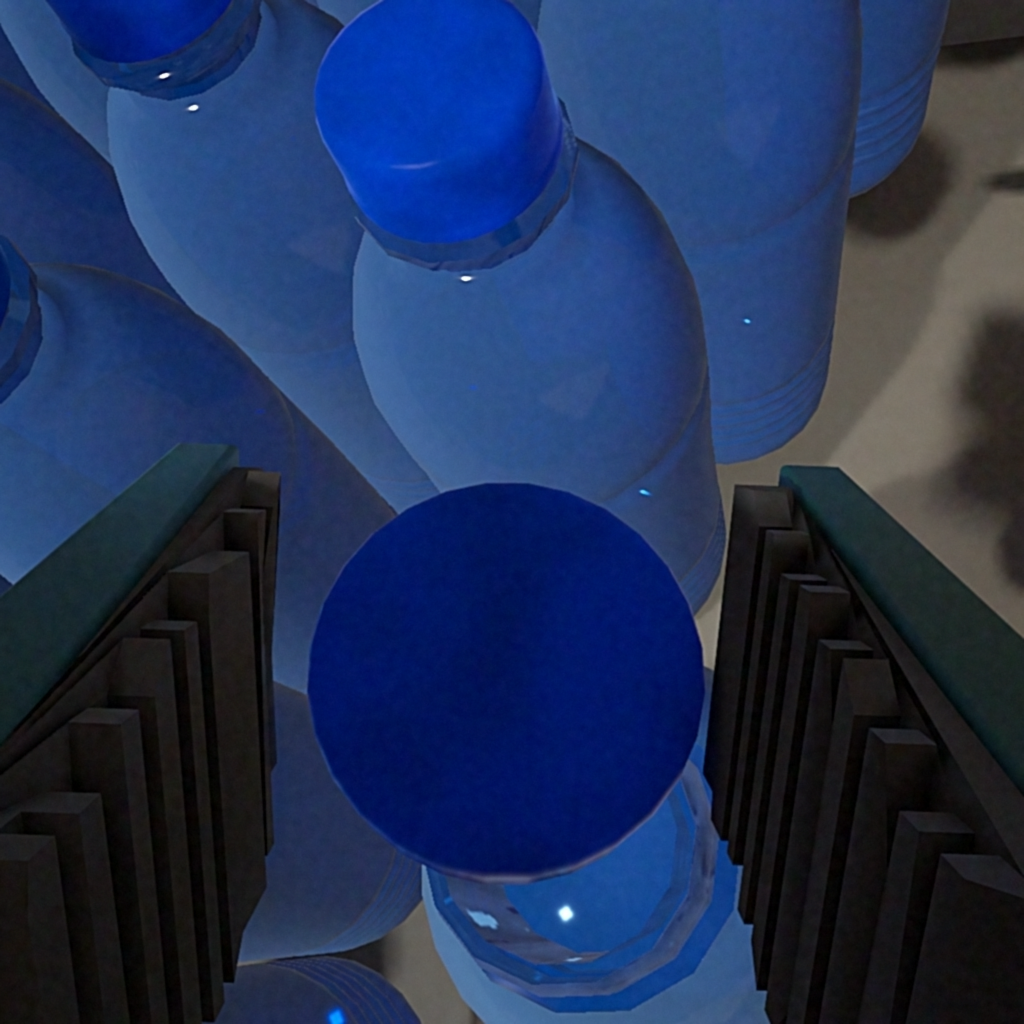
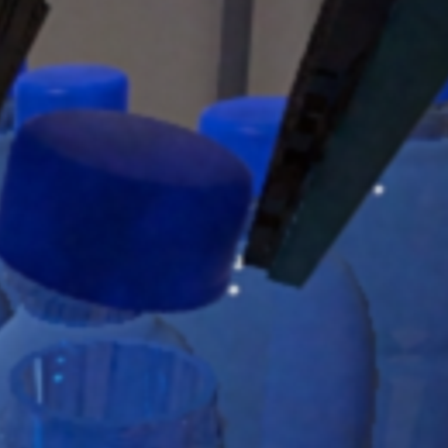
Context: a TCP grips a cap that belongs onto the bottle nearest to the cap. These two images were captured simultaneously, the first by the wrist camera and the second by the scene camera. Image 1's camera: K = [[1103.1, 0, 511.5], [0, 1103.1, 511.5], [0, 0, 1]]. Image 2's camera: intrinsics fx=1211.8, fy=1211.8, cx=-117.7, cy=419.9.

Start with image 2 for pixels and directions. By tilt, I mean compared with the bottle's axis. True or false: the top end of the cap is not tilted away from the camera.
True
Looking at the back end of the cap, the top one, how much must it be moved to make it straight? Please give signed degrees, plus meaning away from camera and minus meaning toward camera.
+2°
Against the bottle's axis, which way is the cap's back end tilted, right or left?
Right
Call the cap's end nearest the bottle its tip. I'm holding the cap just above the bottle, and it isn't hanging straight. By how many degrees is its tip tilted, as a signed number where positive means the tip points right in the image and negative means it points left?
-13°
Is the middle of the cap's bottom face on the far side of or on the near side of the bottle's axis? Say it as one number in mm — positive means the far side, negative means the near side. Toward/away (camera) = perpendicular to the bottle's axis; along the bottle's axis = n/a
10
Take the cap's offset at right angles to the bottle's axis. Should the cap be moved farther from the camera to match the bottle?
No
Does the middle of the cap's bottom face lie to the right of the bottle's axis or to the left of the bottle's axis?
Left
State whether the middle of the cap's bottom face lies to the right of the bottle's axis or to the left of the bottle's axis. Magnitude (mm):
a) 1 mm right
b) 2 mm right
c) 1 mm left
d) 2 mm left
c
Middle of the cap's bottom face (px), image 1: [505, 695]
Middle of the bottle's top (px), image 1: [554, 834]
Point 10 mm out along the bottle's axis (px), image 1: [532, 827]
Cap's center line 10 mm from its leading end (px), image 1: [506, 673]
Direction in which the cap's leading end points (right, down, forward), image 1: [-0.01, 0.32, 0.95]
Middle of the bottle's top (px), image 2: [111, 378]
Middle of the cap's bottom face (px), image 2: [107, 256]
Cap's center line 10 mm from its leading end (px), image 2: [128, 178]
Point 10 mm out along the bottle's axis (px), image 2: [113, 299]
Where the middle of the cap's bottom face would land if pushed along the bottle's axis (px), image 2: [105, 342]
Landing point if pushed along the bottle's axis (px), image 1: [531, 717]
